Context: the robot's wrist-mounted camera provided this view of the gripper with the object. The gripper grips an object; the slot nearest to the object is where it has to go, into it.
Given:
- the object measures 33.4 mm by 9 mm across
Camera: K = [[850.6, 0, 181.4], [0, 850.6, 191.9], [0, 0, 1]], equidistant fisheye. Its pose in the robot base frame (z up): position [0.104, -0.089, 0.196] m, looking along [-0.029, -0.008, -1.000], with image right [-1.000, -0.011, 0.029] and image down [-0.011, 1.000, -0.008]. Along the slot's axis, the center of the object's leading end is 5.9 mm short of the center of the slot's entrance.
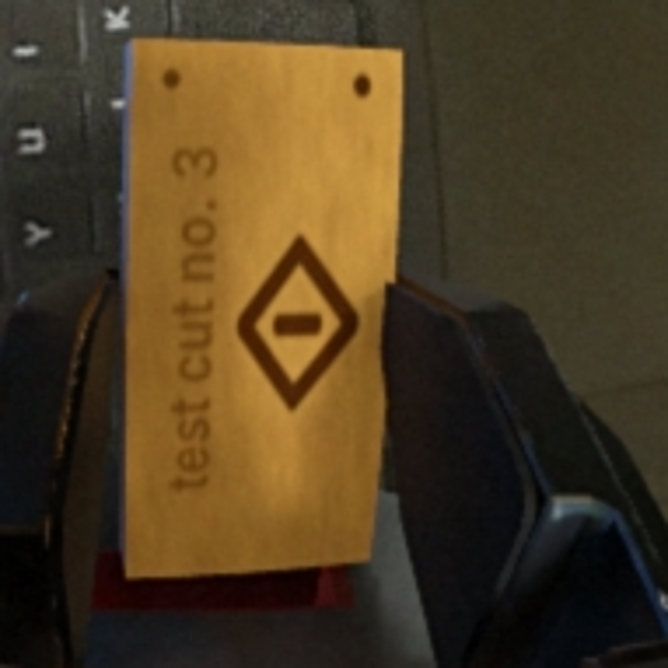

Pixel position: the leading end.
[244, 556]
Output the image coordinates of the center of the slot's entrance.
[206, 580]
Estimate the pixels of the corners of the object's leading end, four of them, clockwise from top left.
[119, 547], [348, 531], [369, 560], [126, 580]
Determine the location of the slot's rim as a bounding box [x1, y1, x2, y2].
[77, 550, 336, 607]
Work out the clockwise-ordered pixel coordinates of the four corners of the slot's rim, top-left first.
[83, 551], [324, 550], [336, 604], [77, 607]
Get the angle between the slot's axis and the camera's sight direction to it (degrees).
44°
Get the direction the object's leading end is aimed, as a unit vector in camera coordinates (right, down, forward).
[-0.02, 1.00, 0.10]
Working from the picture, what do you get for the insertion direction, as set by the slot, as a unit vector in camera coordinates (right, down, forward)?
[-0.02, 0.94, 0.34]
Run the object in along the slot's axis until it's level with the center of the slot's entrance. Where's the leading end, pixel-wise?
[241, 585]
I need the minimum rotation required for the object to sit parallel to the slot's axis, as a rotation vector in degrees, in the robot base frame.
[-15, 0, 0]
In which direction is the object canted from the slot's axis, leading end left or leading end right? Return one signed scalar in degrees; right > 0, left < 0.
1
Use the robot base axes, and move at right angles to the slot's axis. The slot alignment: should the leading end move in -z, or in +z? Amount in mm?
-z, 1 mm
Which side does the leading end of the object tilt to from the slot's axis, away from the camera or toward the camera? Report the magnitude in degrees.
toward, 15°
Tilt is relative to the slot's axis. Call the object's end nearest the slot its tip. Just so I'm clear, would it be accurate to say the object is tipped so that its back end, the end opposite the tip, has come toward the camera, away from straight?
No
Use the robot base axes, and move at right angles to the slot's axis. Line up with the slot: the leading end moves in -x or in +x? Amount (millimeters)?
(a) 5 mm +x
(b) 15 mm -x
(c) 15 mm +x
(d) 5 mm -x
a
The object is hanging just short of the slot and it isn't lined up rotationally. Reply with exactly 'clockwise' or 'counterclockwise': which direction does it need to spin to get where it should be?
clockwise
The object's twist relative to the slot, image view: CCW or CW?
CCW
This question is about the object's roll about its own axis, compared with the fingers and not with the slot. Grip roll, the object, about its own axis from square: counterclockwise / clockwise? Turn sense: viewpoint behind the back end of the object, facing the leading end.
counterclockwise
